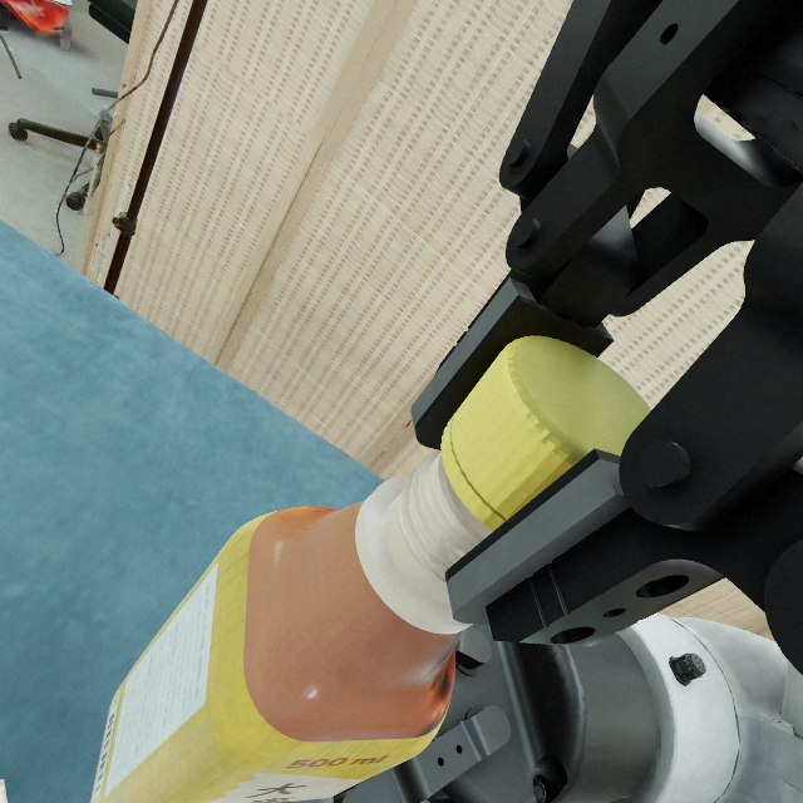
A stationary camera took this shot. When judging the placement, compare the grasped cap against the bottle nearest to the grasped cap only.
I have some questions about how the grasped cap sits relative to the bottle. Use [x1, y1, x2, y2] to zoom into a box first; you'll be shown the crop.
[390, 410, 670, 690]
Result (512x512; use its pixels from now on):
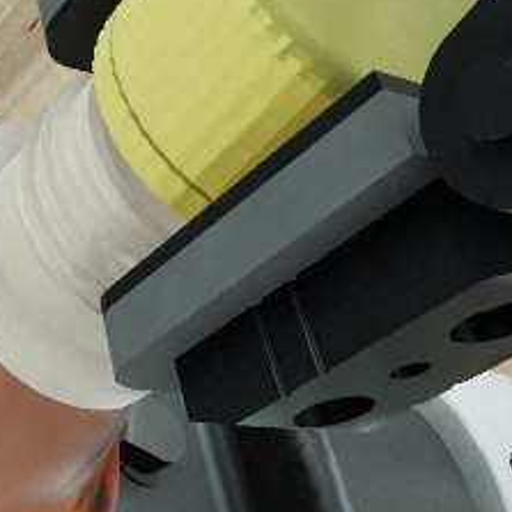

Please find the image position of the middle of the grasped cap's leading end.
(229, 122)

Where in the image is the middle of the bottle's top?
(187, 157)

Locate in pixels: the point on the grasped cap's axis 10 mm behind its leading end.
(288, 59)

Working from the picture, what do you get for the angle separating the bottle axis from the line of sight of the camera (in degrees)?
55.7°

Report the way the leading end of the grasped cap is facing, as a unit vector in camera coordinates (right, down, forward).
[-0.41, 0.66, 0.62]

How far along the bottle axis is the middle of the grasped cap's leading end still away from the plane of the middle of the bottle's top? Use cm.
0.65 cm

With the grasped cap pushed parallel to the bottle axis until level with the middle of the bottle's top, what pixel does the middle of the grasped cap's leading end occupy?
(187, 157)

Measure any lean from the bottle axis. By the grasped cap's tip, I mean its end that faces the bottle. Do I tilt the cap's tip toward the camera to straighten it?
Yes.

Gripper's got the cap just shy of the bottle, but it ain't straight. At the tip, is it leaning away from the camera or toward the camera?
Away

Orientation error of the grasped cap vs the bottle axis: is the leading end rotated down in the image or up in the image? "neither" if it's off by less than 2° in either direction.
down

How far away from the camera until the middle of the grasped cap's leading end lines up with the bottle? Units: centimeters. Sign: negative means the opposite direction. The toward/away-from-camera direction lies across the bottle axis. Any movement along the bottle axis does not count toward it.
0.00
